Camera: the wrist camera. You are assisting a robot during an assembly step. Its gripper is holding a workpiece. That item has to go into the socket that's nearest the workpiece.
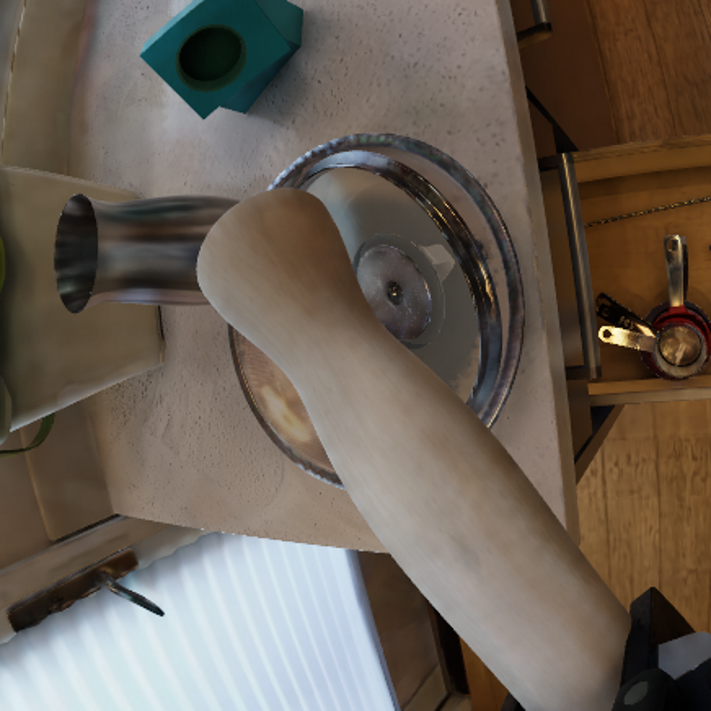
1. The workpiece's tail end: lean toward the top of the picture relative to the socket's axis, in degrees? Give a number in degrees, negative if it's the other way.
-11
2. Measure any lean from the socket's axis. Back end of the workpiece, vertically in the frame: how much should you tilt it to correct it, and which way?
11°, up
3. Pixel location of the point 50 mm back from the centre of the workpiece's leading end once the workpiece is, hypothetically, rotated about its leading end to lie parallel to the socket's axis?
(297, 357)
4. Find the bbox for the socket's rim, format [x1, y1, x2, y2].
[178, 27, 243, 89]
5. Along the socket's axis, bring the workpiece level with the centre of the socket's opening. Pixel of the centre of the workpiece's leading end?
(215, 59)
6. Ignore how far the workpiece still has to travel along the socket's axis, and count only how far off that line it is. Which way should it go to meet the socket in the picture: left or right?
Left
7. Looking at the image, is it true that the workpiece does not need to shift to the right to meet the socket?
Yes
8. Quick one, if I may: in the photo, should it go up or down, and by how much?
Up, 2 mm
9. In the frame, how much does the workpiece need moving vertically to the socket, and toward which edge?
2 mm, toward the top edge
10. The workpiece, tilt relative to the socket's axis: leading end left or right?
left
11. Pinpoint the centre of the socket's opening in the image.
(211, 58)
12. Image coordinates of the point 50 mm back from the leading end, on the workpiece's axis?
(341, 360)
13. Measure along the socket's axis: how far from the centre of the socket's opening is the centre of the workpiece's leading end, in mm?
Hard to tell from nearly end-on: probably 232 to 273 mm. A side view would help.
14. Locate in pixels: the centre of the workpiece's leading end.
(261, 245)
